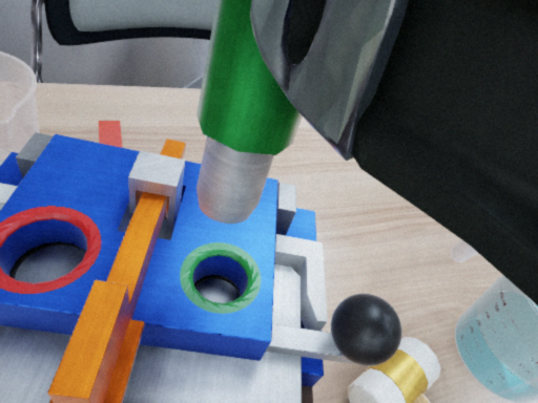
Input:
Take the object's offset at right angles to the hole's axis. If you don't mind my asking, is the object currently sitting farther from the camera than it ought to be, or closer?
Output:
farther
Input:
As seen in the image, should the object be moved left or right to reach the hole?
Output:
Right
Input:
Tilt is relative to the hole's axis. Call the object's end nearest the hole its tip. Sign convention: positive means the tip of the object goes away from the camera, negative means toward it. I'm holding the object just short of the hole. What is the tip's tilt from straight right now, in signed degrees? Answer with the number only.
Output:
-12
